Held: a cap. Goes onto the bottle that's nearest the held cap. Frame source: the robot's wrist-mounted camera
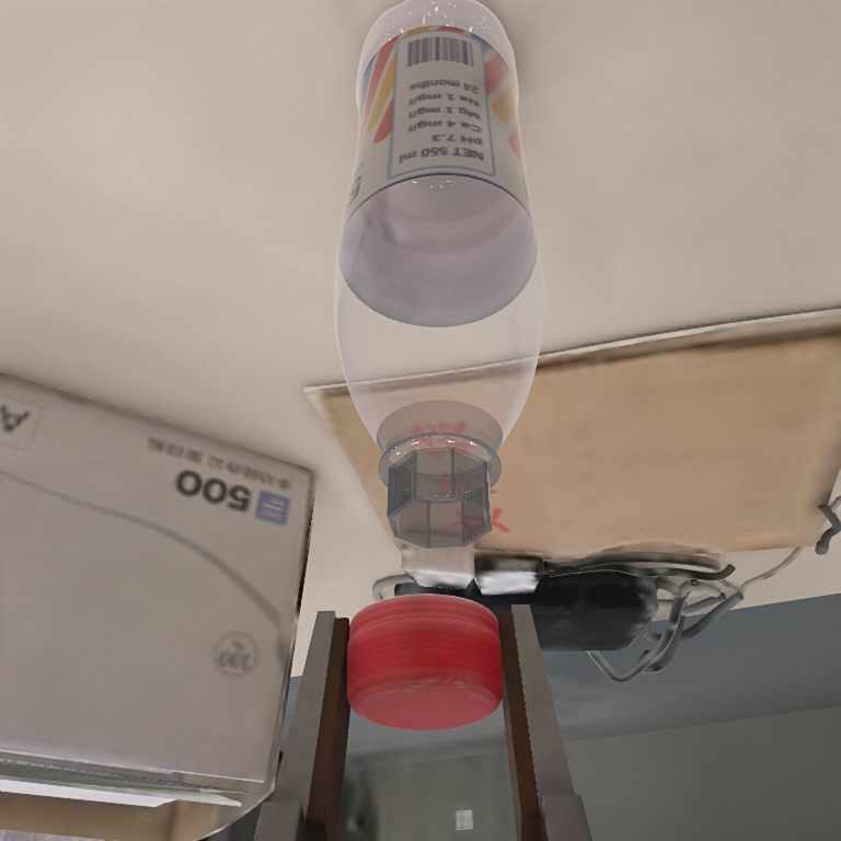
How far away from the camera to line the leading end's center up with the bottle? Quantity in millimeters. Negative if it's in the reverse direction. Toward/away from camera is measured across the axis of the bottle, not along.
9
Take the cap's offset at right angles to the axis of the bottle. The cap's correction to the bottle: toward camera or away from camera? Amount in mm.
Away from camera, 9 mm.
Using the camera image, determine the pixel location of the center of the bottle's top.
x=440, y=523
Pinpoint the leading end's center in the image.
x=424, y=625
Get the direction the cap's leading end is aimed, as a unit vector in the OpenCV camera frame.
[-0.01, -0.79, 0.61]
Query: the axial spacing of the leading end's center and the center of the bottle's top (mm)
30 mm
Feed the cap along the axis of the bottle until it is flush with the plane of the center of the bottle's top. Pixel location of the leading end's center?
x=424, y=504
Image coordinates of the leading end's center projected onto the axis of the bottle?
x=441, y=641
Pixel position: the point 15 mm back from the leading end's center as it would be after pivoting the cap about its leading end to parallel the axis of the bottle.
x=424, y=695
